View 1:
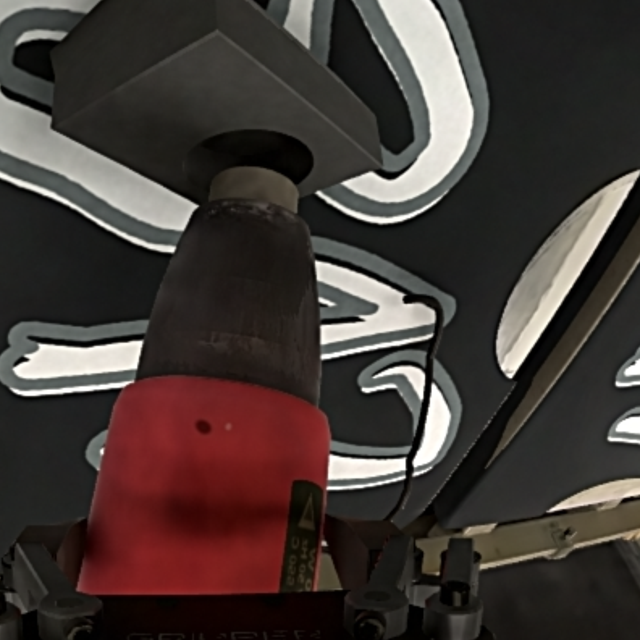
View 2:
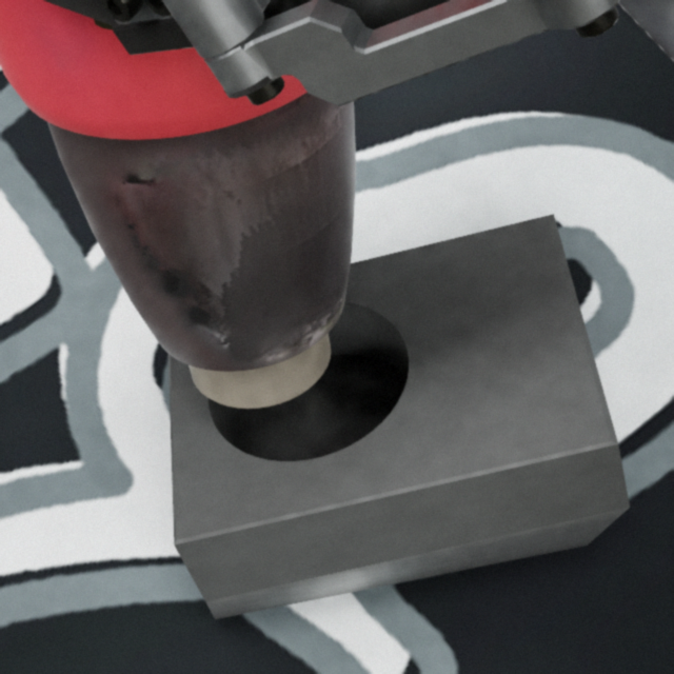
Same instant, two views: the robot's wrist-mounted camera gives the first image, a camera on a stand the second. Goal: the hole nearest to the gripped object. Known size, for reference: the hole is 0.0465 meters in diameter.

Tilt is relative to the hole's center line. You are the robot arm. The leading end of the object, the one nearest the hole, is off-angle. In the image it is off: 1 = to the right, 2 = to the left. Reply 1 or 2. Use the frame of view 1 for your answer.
1

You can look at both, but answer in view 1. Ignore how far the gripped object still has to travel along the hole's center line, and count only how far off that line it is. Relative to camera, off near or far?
Far

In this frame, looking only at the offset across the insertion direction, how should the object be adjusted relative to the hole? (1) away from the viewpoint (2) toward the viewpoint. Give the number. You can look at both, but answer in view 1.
2
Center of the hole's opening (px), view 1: (248, 165)
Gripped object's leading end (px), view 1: (254, 188)
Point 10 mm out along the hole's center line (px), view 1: (250, 190)
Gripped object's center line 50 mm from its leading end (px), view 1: (237, 316)
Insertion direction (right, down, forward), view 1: [-0.01, -0.96, 0.28]
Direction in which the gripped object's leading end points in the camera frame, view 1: [0.16, -0.95, 0.27]
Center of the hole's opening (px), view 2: (307, 377)
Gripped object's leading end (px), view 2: (261, 362)
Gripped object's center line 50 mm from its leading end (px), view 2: (219, 180)
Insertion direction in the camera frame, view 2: [0.24, 0.65, 0.72]
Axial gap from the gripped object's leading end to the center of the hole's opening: 3.7 mm
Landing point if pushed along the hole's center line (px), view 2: (266, 372)
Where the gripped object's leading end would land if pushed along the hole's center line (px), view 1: (254, 179)

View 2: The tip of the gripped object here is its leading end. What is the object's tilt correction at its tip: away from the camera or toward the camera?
The tip needs 5.9° away from the camera.
